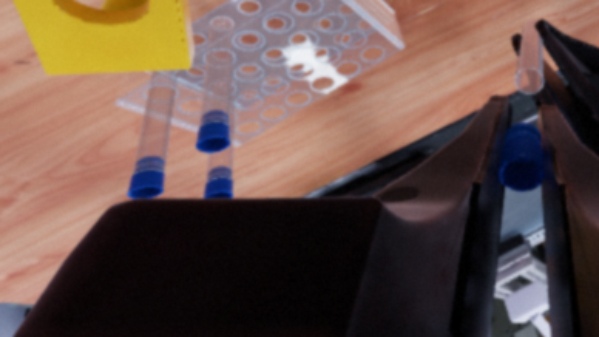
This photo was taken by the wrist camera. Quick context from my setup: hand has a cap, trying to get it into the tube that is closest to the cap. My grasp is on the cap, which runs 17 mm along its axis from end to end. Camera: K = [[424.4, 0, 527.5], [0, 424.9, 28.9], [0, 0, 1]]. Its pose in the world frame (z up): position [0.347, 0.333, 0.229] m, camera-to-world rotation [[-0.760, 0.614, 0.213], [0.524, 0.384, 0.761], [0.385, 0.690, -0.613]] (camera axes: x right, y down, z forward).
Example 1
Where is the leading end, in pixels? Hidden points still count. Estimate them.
[523, 133]
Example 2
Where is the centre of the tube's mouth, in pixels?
[529, 80]
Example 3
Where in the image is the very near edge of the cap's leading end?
[524, 119]
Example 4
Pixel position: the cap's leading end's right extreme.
[540, 134]
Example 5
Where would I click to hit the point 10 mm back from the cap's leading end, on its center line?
[522, 157]
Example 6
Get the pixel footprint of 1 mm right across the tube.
2.4
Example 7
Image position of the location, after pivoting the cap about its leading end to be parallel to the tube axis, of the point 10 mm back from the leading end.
[521, 152]
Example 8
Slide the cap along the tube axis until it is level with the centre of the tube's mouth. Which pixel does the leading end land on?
[527, 73]
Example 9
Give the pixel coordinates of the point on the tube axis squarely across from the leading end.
[525, 143]
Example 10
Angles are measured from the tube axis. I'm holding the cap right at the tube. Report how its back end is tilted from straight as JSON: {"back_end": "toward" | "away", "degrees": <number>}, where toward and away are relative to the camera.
{"back_end": "away", "degrees": 10}
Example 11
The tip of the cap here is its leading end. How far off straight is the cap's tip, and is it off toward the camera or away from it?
10°, toward the camera
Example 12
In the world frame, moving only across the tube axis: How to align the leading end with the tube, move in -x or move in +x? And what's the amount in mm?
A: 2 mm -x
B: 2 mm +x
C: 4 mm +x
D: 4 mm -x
B
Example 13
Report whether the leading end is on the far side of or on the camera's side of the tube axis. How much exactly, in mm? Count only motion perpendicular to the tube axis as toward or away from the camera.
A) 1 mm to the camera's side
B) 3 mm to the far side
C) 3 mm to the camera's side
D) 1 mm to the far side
C
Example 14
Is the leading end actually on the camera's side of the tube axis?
yes
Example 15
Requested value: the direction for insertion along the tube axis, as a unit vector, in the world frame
[0.00, 0.63, -0.78]
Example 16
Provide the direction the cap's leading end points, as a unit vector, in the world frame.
[-0.11, 0.51, -0.86]
